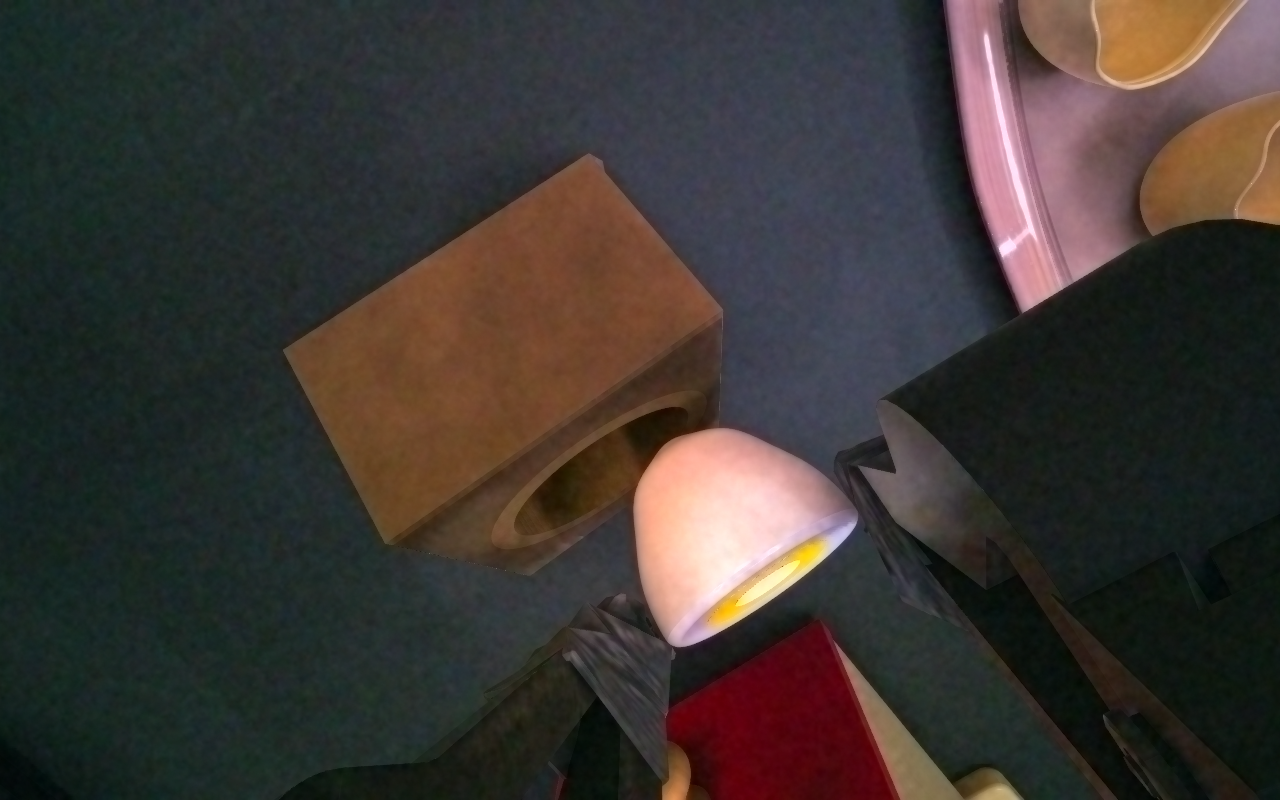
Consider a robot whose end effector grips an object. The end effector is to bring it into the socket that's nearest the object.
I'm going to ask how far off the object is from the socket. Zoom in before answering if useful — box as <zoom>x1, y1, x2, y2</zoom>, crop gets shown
<zoom>440, 170, 900, 630</zoom>
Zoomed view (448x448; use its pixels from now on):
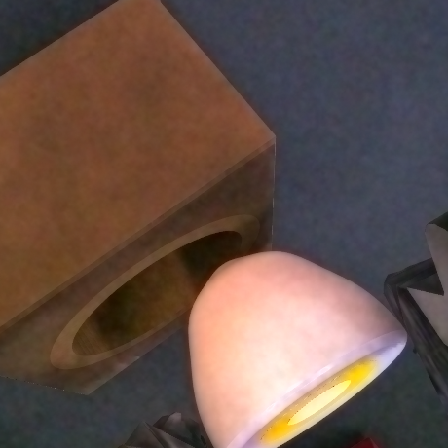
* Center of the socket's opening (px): (160, 295)
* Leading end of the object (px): (223, 266)
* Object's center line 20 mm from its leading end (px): (281, 349)
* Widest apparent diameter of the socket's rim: 203 px
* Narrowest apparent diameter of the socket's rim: 54 px
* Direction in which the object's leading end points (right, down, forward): [-0.51, -0.73, 0.46]
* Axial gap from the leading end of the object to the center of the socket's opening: 3.0 mm
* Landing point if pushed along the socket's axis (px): (214, 255)
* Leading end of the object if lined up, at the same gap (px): (168, 307)
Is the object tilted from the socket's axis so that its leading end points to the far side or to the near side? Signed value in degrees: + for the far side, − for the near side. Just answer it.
9
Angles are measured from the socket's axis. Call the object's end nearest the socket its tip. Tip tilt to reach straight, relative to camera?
9° toward the camera.
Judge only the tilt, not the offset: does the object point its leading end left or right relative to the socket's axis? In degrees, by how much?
Right, 2°
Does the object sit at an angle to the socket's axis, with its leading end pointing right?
Yes
